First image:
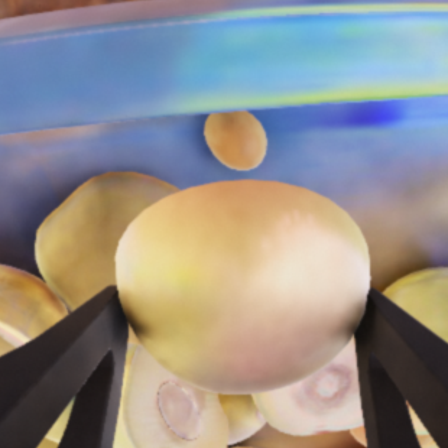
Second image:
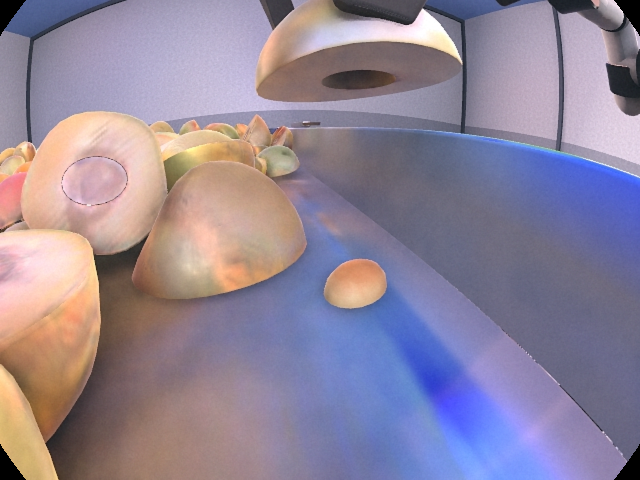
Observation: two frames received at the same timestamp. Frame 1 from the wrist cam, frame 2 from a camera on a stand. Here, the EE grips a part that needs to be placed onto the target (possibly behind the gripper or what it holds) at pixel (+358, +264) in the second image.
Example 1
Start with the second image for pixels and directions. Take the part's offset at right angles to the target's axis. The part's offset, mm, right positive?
-2 mm
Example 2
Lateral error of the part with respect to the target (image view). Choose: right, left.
Left
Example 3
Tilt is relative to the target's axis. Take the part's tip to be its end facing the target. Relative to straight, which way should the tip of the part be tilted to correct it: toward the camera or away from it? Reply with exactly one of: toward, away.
away
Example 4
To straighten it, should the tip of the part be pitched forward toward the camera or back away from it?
The tip should be pitched back away from the camera.
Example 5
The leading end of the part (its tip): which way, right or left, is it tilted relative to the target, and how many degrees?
Right, 9°
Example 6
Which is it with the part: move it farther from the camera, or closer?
Move it closer to the camera, 5 mm.
